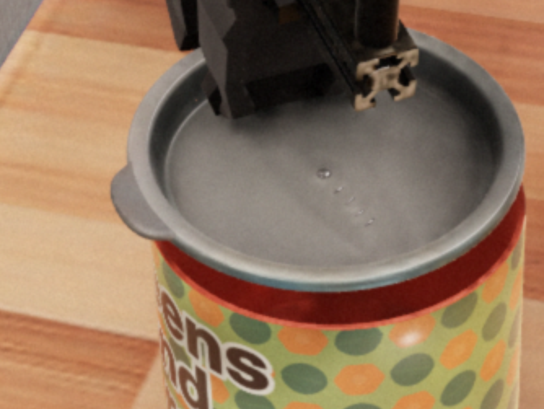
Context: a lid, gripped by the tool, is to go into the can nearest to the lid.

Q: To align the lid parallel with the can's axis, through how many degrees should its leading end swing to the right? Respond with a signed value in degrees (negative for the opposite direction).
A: +1

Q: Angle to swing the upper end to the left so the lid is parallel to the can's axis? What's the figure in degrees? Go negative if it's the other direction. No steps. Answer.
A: +1

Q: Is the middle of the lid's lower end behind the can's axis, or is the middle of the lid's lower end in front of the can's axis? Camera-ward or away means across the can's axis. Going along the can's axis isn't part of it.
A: Behind

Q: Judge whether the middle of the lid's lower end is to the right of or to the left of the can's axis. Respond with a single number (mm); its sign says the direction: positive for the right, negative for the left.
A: -1.6

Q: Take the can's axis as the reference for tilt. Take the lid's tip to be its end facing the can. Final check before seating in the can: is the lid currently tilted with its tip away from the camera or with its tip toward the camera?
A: It is tilted with its tip 3° away from the camera.

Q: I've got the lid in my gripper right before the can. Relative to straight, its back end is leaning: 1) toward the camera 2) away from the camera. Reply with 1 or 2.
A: 1
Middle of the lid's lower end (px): (323, 170)
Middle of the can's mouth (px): (334, 198)
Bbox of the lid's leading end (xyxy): [159, 63, 490, 289]
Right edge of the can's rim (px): (519, 194)
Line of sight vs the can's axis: 49 degrees
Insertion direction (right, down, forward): [0.11, 0.78, 0.62]
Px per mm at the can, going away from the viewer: 3.8
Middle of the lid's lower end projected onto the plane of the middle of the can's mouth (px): (324, 189)
